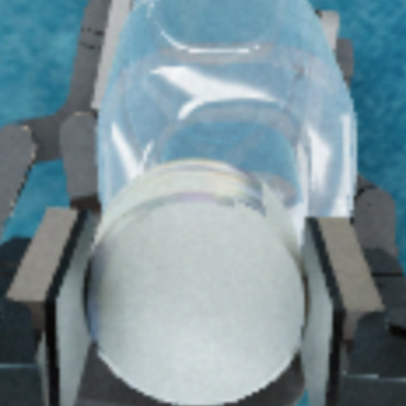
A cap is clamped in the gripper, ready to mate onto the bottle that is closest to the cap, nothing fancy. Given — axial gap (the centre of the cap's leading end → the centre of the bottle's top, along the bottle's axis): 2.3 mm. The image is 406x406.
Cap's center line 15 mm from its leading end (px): x=196, y=299
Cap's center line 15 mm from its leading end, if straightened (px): x=197, y=309

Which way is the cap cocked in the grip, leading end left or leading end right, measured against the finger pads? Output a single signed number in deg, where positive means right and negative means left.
-0.5

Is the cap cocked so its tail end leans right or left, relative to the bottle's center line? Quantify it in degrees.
0.0°
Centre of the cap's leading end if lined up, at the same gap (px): x=231, y=250
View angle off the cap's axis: 23.0°
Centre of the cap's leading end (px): x=197, y=259
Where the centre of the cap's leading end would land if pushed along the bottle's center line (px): x=197, y=252
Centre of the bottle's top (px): x=231, y=243
